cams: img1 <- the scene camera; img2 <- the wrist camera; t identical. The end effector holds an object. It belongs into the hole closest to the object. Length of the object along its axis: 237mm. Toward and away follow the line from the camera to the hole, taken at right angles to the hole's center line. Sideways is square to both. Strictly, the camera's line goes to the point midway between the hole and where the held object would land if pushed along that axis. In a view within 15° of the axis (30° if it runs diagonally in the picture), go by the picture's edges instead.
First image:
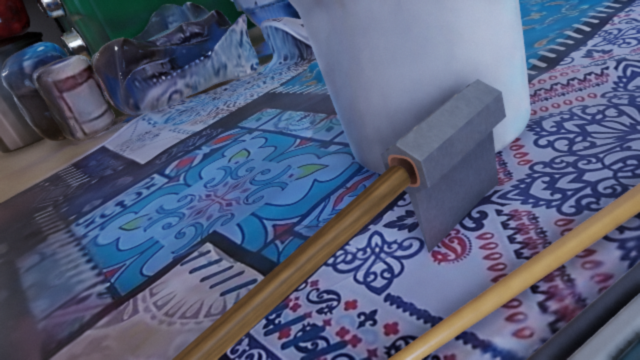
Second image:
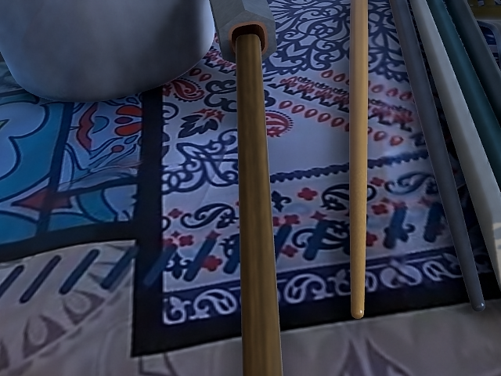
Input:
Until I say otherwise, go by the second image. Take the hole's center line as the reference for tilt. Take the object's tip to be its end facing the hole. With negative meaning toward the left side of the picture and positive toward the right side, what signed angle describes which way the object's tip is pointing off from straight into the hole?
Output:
+9°
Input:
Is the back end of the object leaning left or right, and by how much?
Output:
Left, 9°
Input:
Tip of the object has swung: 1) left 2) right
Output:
2
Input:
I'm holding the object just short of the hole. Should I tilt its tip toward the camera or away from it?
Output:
Away from the camera.
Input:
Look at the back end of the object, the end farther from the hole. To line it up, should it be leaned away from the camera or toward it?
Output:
Toward it
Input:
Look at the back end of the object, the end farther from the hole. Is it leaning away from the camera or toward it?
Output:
Away
